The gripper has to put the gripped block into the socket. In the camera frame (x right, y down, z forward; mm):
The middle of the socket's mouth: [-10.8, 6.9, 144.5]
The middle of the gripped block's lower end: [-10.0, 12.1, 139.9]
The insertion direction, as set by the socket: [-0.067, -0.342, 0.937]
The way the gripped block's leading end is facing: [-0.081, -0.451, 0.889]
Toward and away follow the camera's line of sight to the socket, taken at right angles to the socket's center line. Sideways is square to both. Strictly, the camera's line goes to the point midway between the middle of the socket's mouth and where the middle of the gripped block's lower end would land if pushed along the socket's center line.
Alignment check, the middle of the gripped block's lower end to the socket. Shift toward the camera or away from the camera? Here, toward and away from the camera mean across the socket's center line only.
toward

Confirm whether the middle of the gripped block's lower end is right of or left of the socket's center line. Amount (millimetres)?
0 mm

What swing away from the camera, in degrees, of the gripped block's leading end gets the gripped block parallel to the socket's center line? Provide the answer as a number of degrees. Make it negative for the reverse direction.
7

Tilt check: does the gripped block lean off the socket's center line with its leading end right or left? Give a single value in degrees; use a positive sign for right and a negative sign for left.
-1
